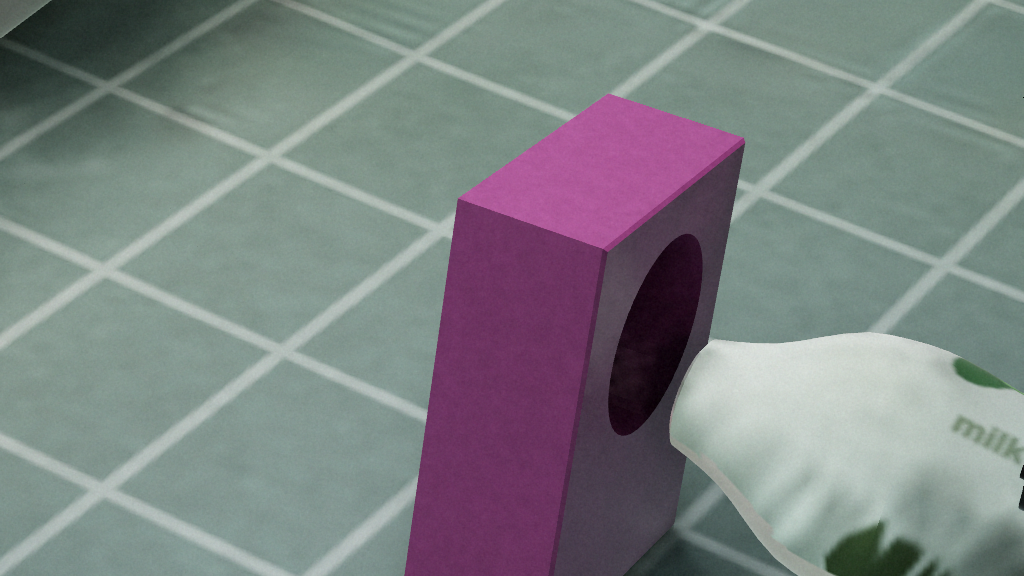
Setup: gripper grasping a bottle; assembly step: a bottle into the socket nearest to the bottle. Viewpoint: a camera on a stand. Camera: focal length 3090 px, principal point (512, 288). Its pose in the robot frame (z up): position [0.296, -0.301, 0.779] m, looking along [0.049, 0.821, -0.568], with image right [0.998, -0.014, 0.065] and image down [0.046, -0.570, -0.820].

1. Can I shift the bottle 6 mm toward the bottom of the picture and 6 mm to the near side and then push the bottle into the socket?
No. That move goes the wrong way. Swing the bottle's back end 3° toward the top of the picture and 3° to the near side, pivoting on its leading end. Shift the bottle 6 mm toward the top of the picture and 6 mm to the near side. Then push it straight in.
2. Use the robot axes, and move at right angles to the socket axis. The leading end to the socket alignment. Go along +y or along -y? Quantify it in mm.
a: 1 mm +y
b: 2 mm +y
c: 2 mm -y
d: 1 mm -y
d
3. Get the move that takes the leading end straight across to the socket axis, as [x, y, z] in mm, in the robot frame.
[-0.4, -0.6, 8.2]
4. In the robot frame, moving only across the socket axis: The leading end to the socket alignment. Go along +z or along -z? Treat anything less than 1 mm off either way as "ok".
+z
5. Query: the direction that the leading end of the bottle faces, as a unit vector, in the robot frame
[-0.88, 0.47, 0.07]
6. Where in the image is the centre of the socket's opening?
(656, 335)
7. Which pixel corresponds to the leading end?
(690, 390)
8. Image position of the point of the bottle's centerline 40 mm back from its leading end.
(940, 494)
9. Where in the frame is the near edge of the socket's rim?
(624, 323)
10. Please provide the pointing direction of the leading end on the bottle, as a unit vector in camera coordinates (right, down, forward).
[-0.88, -0.36, 0.31]
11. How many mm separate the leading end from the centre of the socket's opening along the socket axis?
6 mm
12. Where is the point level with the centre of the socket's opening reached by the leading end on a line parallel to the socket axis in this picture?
(653, 377)
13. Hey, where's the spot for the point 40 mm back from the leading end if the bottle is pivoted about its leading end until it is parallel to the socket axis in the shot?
(942, 481)
